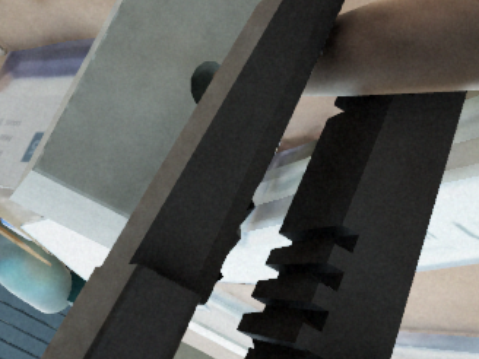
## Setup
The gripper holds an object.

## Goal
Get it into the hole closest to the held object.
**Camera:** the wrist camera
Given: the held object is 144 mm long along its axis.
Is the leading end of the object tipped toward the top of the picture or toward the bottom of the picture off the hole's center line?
up
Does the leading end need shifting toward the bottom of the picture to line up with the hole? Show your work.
Leading end at (223, 80), hole at (215, 87)
Gap along the axis ≈ 12.4 mm
Pushed straight in, it lands at (203, 95)
Its miss has a component of 9.2 px toward the bottom of the picture
Scale that way ≈ 4.07 px/mm
Offset = 9.2 / 4.07 = 2.3 mm
So: no
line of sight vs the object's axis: 12°
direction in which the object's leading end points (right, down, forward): [-0.15, 0.02, 0.99]
